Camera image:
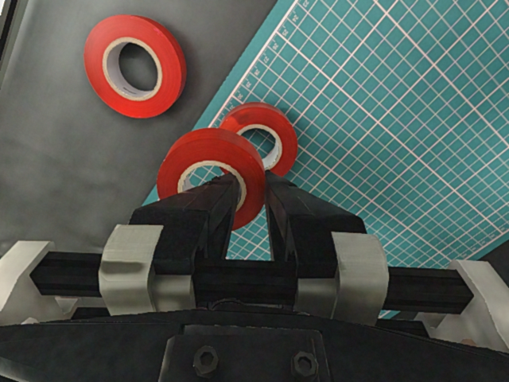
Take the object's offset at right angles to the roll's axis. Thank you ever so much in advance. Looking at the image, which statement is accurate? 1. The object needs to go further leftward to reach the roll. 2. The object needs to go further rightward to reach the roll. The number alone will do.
2
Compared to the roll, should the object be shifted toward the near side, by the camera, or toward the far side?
Toward the near side, 3 mm.
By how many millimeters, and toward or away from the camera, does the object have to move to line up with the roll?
3 mm toward the camera.
